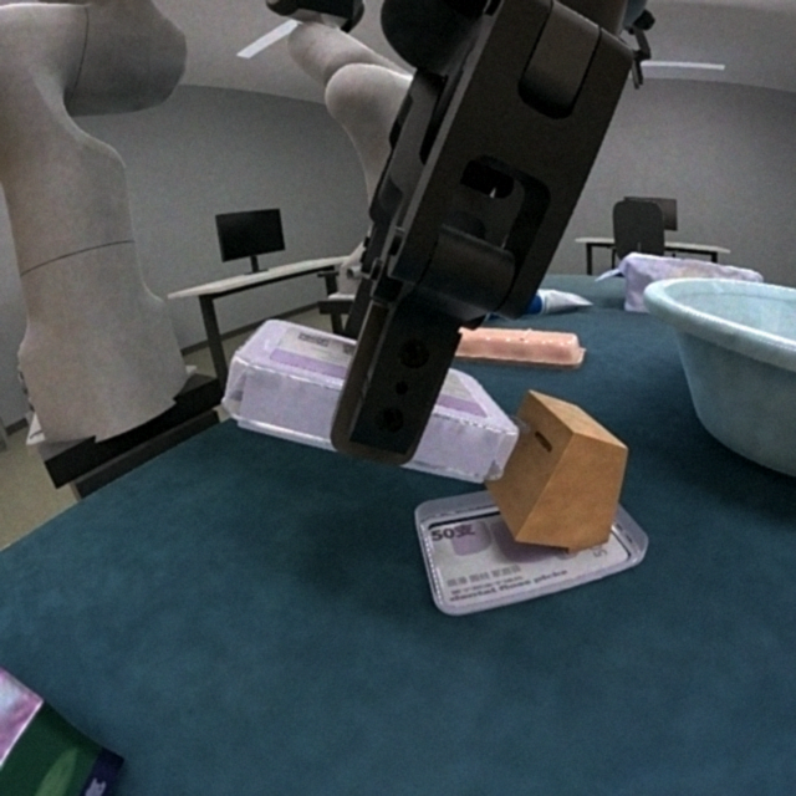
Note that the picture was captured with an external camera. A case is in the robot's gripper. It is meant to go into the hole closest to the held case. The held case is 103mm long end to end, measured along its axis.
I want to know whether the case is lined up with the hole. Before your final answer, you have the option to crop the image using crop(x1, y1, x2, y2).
crop(420, 350, 580, 510)
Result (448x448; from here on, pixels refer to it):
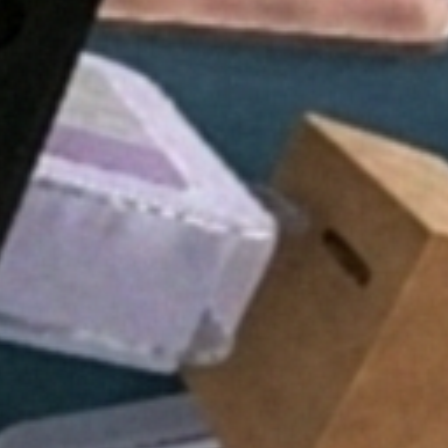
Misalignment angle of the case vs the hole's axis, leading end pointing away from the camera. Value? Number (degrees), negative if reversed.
-1
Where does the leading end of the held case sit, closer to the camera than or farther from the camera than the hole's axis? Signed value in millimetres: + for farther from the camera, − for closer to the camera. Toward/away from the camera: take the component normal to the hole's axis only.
+9
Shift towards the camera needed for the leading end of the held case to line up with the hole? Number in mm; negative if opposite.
+9
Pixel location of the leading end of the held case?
(303, 215)
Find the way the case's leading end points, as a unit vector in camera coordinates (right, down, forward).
[0.94, 0.25, 0.22]
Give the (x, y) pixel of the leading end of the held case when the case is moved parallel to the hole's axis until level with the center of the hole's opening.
(314, 219)
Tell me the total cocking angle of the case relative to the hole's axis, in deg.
1
